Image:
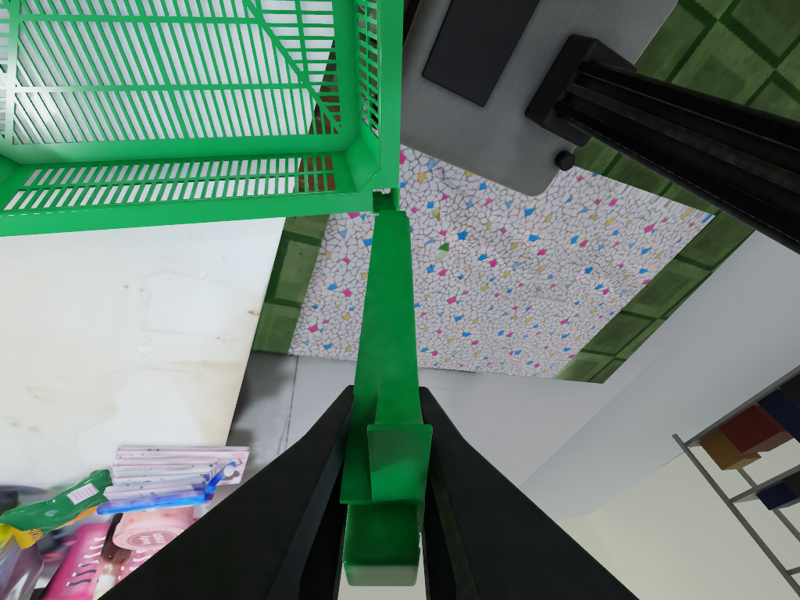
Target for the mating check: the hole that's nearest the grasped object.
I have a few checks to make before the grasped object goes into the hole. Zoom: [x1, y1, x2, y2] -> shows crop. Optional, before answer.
[350, 160, 470, 280]
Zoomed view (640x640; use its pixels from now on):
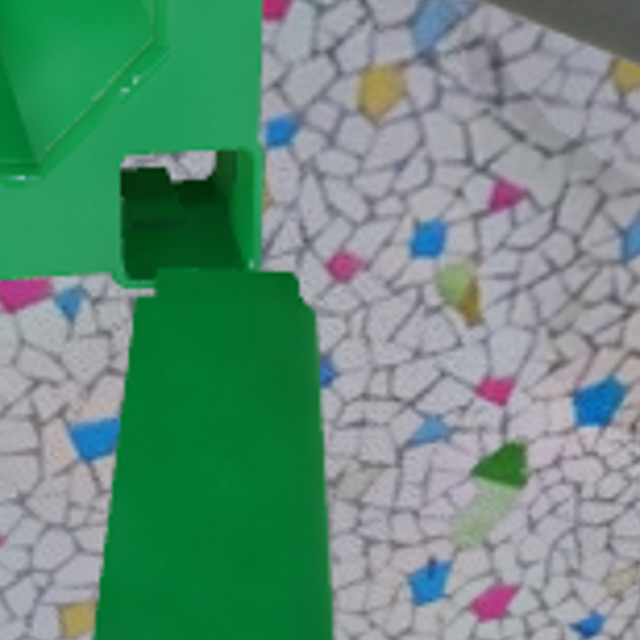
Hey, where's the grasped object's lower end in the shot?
(228, 335)
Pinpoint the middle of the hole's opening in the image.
(187, 215)
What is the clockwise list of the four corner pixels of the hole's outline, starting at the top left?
(119, 155), (253, 147), (250, 271), (122, 280)
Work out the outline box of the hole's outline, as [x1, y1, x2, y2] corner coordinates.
[119, 147, 253, 280]
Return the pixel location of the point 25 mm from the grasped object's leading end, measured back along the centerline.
(225, 443)
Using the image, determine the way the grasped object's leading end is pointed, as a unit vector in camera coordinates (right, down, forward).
[0.00, -0.61, 0.80]
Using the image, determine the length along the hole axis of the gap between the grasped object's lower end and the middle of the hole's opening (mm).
27.4
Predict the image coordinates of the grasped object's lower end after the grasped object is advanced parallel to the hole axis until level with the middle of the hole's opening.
(188, 221)
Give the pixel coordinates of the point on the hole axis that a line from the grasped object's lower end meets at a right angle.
(226, 329)
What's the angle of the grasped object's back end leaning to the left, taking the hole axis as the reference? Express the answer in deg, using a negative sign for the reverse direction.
9
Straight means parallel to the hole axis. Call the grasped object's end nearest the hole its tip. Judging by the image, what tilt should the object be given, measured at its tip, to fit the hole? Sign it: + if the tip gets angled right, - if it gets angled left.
-9°
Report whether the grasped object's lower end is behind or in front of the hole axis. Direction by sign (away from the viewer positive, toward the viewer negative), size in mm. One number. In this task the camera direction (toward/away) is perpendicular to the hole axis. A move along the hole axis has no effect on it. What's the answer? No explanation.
0.8
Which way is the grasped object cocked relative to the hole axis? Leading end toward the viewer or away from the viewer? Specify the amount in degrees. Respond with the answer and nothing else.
8 deg away
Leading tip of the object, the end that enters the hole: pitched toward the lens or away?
Away
